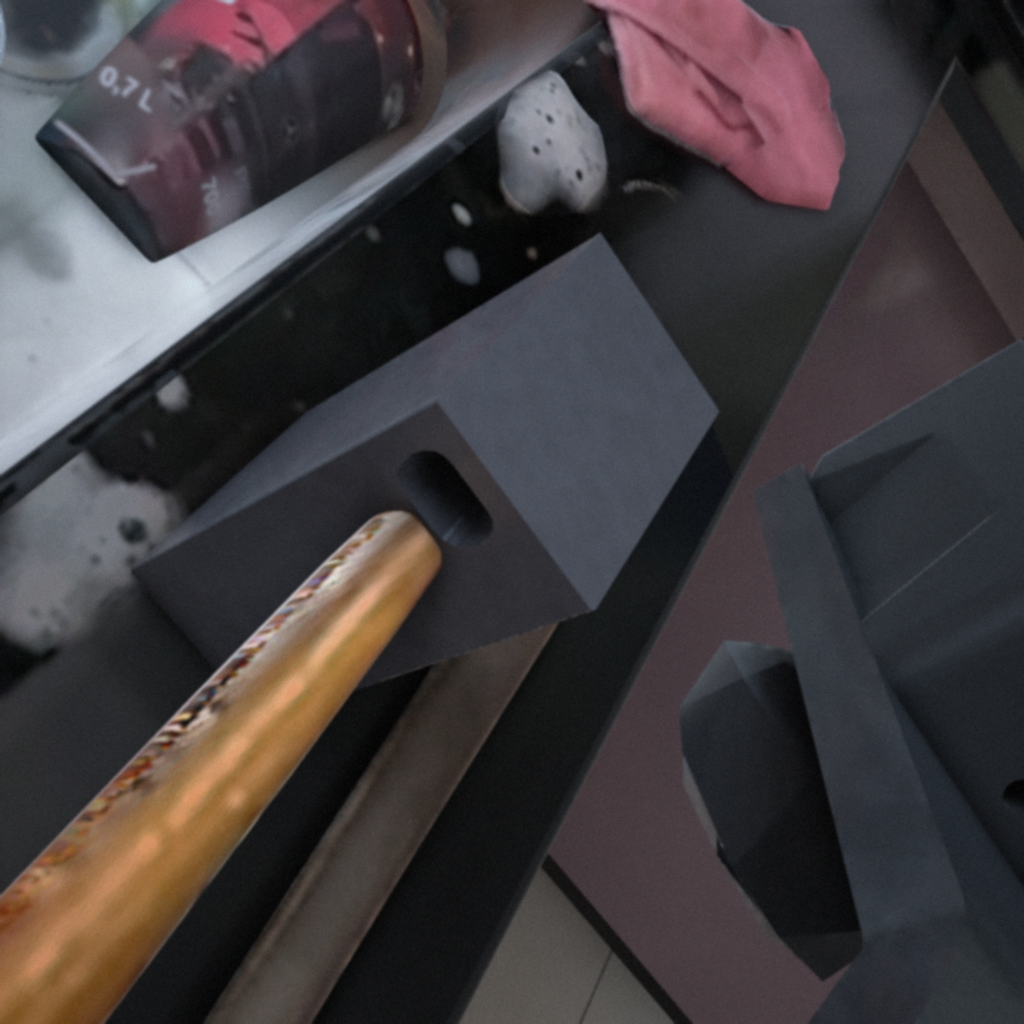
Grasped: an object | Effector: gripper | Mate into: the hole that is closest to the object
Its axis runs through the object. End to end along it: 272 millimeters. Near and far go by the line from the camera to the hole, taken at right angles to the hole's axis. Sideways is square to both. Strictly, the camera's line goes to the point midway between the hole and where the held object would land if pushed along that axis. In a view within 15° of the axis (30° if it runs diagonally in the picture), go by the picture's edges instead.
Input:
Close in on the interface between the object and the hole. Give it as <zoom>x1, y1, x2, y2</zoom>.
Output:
<zoom>130, 430, 580, 880</zoom>
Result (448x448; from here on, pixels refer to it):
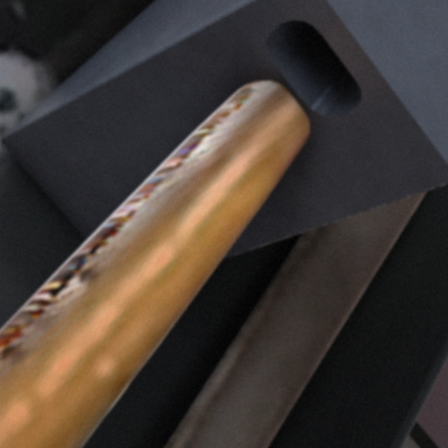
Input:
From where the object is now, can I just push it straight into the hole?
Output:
Not yet. Move the object 10 mm toward the viewer. Then guide it straight in.
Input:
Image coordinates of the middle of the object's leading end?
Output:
[278, 107]
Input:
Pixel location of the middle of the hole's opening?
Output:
[312, 69]
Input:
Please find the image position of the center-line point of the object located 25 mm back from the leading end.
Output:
[176, 228]
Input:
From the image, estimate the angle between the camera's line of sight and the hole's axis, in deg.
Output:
46
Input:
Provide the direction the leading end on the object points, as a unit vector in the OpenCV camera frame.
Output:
[0.44, -0.57, 0.70]
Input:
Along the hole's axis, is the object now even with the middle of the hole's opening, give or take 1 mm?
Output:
yes
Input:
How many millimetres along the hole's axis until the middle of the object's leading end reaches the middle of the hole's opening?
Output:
0 mm
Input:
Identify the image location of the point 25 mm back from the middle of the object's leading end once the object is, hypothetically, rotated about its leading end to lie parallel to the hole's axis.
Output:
[176, 225]
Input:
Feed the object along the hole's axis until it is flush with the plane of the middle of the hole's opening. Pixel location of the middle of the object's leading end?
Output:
[279, 106]
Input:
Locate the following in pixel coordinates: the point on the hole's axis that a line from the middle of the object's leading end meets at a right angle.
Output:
[311, 70]
